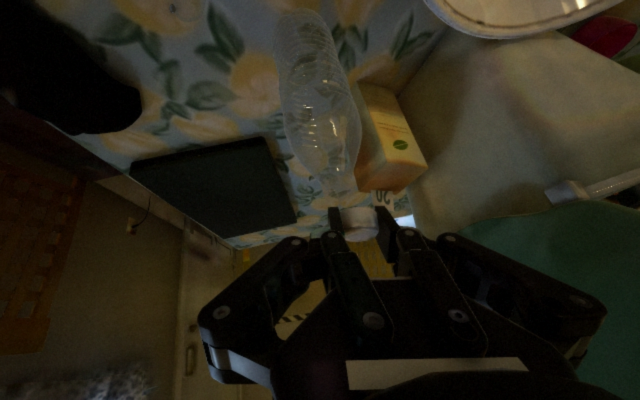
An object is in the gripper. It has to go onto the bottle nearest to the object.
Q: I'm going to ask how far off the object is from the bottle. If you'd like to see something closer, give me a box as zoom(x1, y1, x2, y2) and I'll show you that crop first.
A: zoom(300, 150, 400, 250)
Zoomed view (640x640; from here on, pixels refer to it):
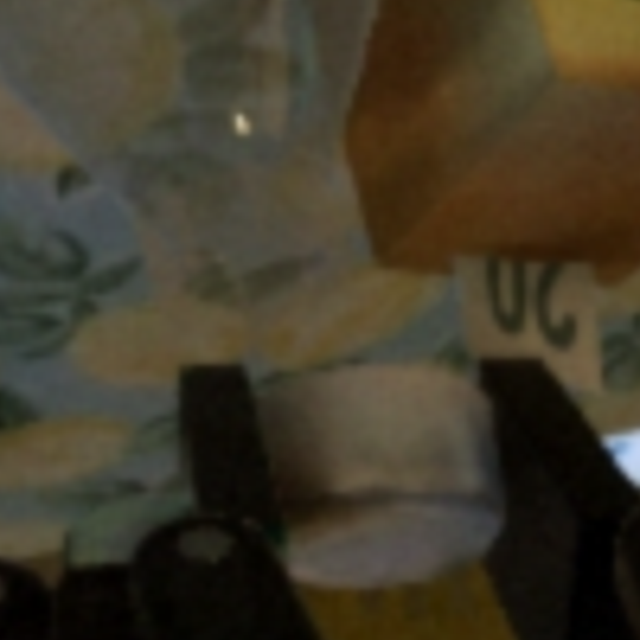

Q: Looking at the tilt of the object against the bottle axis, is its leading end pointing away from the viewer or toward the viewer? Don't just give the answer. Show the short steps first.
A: If it were straight, the object would be seen about 69° from end-on
It's seen about 64° from end-on
Its rear end leans 69 - 64 = 5° toward the viewer, so its leading end points away from the viewer
=> Away

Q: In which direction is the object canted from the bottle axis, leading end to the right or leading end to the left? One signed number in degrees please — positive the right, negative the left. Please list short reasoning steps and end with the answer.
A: Leading end at [360, 421]
10 mm back along its center line: [370, 507]
If it were straight, that would be at [384, 508]
The difference has a component of 13.3 px to the left
At about 9.66 px/mm, that's 13.3 / 9.66 = 1.4 mm
Its rear end leans asin(1.4 / 10) = 8° that way, so its leading end points to the right
=> 8
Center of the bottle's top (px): [256, 290]
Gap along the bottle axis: 18.3 mm
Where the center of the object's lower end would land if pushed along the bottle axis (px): [320, 274]
